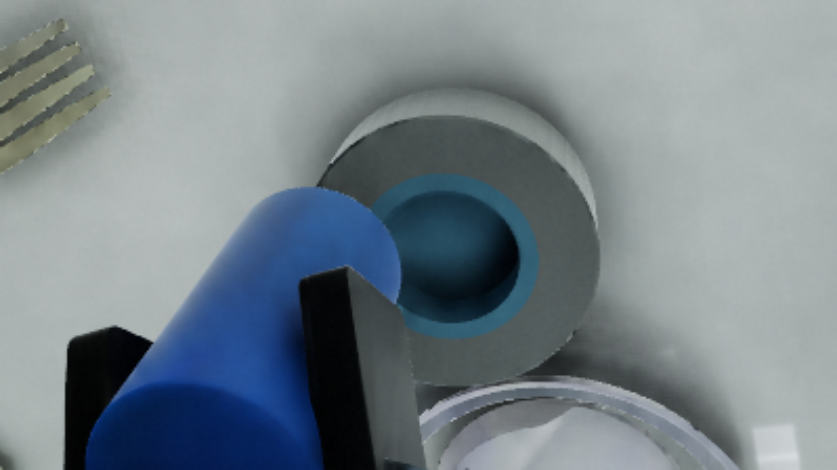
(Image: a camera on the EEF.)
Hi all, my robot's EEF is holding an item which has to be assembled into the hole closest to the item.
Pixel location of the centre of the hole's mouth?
(445, 258)
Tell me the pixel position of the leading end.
(315, 266)
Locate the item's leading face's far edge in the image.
(292, 336)
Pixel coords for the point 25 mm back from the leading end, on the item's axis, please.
(277, 340)
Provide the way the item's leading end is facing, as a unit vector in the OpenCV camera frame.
[0.22, -0.34, 0.91]
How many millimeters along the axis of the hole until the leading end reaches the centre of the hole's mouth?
39 mm
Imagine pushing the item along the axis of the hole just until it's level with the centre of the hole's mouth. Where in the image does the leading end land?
(357, 186)
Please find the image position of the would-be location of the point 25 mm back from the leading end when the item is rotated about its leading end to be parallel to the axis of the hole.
(277, 338)
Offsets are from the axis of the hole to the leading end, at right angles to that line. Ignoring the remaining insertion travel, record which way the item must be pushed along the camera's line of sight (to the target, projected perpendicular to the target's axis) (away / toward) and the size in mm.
Away, 8 mm
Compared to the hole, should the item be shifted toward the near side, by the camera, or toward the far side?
Toward the far side, 8 mm.
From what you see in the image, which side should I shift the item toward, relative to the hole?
The right
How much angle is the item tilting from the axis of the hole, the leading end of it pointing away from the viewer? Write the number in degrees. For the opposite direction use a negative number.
-1
